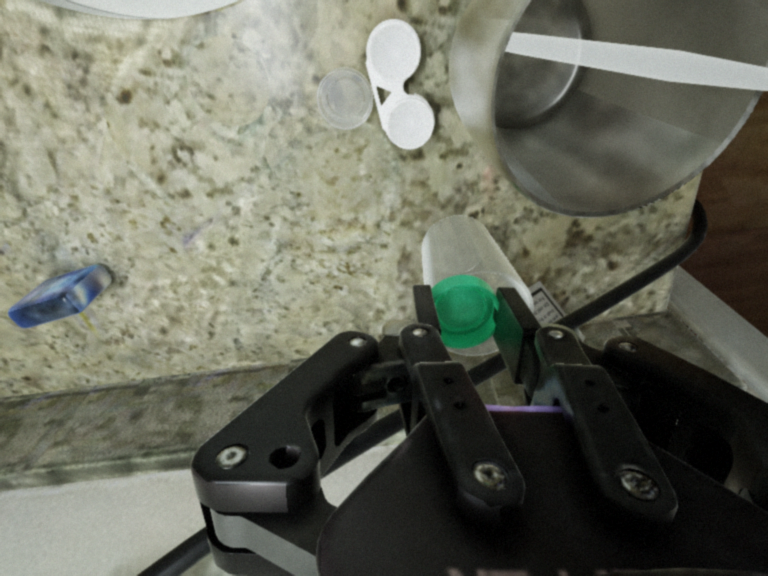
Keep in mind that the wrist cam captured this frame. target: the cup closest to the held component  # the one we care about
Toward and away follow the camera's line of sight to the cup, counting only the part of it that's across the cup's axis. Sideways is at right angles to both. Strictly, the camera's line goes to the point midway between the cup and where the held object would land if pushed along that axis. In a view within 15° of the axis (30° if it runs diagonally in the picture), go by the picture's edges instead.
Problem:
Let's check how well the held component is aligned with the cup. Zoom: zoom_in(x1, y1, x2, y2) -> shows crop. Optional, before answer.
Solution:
zoom_in(260, 70, 610, 420)
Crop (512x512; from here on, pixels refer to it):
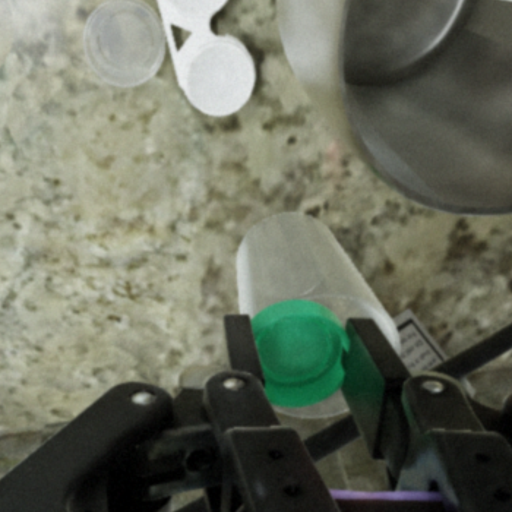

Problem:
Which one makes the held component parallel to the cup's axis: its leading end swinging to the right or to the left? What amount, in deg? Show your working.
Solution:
Leading end at [292, 345]
10 mm back along its center line: [297, 364]
If it were straight, that would be at [298, 366]
The difference has a component of 0.1 px to the left
At about 3.74 px/mm, that's 0.1 / 3.74 = 0.0 mm
Its tail end leans asin(0.0 / 10) = 0° that way
Answer: 0 deg

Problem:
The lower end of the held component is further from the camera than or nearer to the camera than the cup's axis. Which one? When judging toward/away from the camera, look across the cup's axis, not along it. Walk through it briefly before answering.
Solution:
Leading end at [292, 345], cup at [321, 360]
Gap along the axis ≈ 23.9 mm
Pushed straight in, it lands at [279, 301]
Its miss has a component of 68.7 px nearer to the camera
Scale that way ≈ 2.46 px/mm
Offset = 68.7 / 2.46 = 27.9 mm
Answer: nearer

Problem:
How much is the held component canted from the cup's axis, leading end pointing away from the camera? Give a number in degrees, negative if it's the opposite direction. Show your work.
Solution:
If it were straight, the held component would be seen about 37° from end-on
It's seen about 32° from end-on
Its tail end leans 37 - 32 = 5° nearer to the camera, so its leading end points further from the camera
Answer: 5
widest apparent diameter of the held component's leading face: 107 px
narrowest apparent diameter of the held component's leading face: 90 px
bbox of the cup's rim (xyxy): [248, 298, 395, 415]
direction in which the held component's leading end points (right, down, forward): [0.02, -0.47, 0.88]
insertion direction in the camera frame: [-0.02, -0.54, 0.84]
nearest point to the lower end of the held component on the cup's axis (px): [338, 407]
